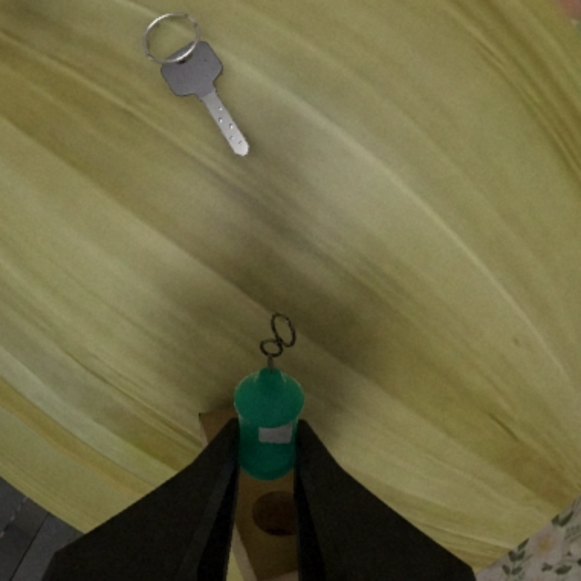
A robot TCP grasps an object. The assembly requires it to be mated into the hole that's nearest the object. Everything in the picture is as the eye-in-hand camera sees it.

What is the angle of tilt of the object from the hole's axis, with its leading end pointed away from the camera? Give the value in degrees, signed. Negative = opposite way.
14.8
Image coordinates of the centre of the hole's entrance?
(281, 513)
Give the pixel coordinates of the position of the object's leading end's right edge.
(296, 456)
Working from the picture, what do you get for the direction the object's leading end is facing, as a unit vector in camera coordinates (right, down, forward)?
[-0.01, 0.83, 0.55]
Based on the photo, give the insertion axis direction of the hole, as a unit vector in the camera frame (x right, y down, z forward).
[-0.03, 0.95, 0.32]
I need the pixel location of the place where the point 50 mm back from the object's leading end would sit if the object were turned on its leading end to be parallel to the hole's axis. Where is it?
(273, 311)
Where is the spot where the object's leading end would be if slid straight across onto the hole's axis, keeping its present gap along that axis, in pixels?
(287, 454)
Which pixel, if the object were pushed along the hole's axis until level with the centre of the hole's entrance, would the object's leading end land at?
(264, 513)
